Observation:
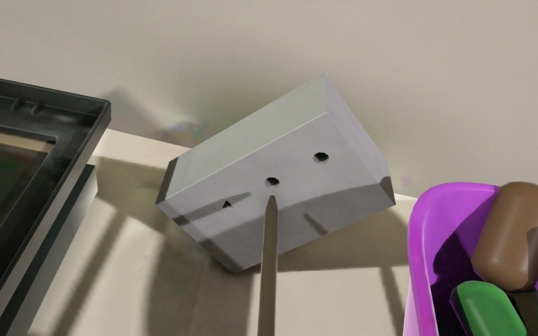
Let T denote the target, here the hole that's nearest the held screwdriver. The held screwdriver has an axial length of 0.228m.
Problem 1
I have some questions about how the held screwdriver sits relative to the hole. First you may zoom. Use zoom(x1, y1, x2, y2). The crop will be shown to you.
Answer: zoom(220, 160, 320, 260)
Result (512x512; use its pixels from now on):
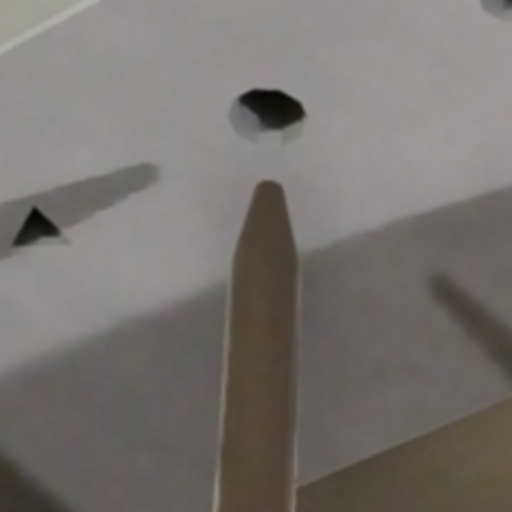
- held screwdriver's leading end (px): [268, 191]
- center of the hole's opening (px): [267, 117]
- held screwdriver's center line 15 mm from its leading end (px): [263, 318]
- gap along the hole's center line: 0.009 m
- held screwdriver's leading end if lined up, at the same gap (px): [262, 192]
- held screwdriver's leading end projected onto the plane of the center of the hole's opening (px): [274, 116]

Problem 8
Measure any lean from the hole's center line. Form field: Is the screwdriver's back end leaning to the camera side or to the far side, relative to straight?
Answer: The back end leans 4° to the camera side.

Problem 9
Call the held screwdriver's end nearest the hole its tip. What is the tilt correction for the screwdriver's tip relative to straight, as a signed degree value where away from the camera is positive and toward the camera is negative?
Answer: -4°

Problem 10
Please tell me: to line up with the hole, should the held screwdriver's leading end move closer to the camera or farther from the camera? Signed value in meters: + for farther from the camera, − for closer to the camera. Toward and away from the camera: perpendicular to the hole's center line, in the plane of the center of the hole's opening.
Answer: 0.000

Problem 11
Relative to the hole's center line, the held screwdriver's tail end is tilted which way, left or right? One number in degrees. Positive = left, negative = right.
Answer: -1
